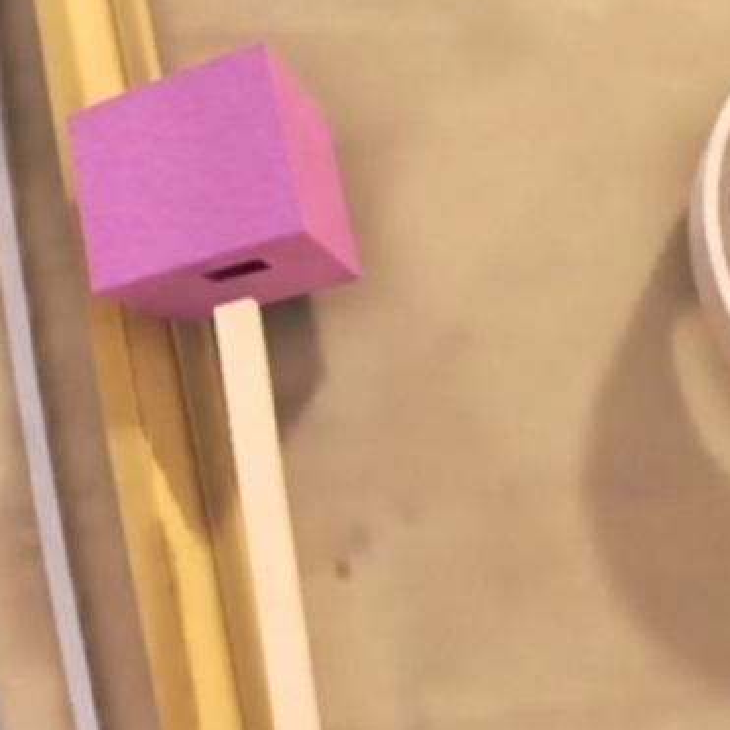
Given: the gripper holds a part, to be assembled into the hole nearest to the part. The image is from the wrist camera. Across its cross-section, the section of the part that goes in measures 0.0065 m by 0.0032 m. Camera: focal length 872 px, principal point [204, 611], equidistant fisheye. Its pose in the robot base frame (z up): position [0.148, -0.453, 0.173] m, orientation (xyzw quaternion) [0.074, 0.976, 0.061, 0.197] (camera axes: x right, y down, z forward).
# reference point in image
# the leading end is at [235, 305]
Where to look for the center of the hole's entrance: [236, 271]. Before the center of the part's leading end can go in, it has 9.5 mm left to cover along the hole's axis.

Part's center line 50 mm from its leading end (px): [295, 639]
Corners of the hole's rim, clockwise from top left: [198, 274], [258, 257], [273, 267], [215, 283]
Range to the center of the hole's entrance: 14.8 cm
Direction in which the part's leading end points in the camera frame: [-0.17, -0.99, 0.01]
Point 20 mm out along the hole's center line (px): [257, 385]
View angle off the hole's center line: 73.5°
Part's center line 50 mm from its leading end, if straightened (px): [292, 636]
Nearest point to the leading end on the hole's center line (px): [246, 324]

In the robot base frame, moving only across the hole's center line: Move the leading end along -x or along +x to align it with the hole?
+x

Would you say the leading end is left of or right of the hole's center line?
Left

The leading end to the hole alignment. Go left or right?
Right

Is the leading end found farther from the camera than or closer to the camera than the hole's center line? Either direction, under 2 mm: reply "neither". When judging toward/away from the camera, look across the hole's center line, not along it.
Closer

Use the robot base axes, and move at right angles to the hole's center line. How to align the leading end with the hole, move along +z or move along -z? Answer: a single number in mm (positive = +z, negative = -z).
-13.8

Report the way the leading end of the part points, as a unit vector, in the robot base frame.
[0.04, -1.00, -0.09]

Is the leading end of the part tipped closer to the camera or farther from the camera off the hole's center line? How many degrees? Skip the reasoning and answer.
Farther, 5.5°

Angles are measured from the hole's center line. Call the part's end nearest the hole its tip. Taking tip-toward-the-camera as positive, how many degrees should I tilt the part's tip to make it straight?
5.5 degrees

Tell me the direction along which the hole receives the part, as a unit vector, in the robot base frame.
[0.00, -1.00, 0.00]

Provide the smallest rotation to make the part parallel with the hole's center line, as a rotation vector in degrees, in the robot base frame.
[-5, 0, -2]
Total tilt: 5.5°
